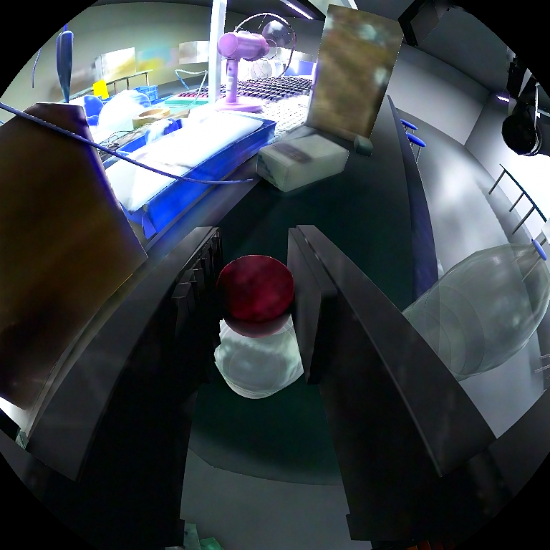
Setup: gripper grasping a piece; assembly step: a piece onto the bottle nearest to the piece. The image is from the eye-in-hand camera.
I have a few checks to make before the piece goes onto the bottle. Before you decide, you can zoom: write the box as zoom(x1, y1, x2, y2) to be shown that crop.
zoom(150, 210, 320, 380)
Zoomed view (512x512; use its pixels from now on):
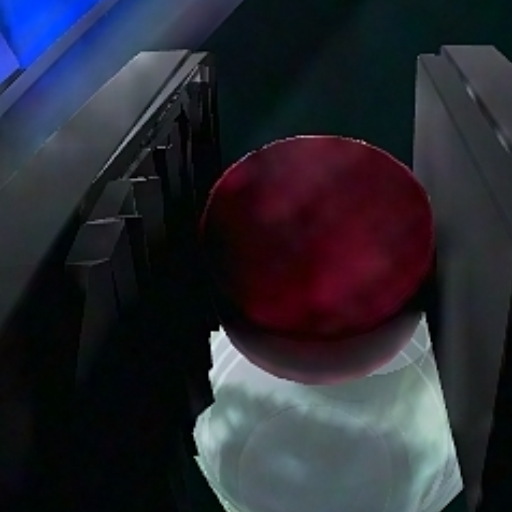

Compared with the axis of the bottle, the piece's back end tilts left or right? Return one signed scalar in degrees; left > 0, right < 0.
4

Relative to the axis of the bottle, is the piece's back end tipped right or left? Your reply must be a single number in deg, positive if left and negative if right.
4

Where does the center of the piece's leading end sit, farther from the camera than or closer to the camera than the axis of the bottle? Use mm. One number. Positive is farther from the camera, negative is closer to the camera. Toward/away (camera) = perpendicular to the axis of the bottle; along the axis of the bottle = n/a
-3.4

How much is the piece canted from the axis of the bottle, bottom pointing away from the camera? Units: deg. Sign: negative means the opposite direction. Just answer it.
0
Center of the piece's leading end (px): [319, 287]
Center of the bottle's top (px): [362, 296]
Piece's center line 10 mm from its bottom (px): [318, 244]
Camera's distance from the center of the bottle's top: 8.9 cm
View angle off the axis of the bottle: 26°
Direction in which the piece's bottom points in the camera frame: [-0.05, 0.57, 0.82]
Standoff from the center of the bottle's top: 7.1 mm
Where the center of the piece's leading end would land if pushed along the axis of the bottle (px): [317, 311]
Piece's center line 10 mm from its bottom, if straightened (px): [324, 245]
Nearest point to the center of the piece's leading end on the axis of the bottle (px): [368, 270]
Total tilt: 4°
